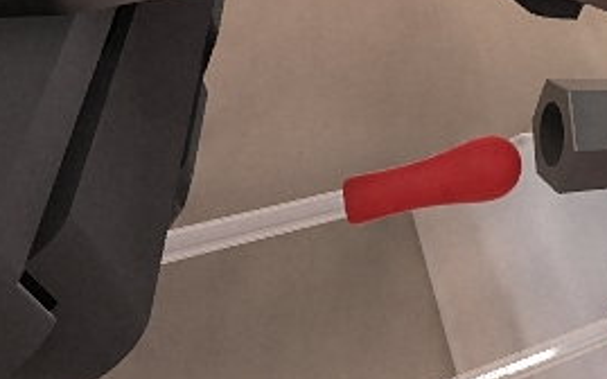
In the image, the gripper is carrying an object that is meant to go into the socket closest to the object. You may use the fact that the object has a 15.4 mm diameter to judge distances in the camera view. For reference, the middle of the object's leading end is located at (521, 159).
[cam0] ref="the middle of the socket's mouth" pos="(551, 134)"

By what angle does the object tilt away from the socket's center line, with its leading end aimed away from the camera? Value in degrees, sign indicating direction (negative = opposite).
-14

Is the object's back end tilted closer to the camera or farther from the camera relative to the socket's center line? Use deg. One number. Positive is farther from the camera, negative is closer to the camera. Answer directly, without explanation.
14

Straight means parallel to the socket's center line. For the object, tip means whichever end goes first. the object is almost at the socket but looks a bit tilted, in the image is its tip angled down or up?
its tip is angled up.
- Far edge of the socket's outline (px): (539, 135)
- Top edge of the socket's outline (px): (550, 101)
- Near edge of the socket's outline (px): (564, 132)
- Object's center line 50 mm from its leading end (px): (282, 218)
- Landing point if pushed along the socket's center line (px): (546, 157)
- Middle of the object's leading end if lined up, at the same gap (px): (525, 135)
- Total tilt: 17°
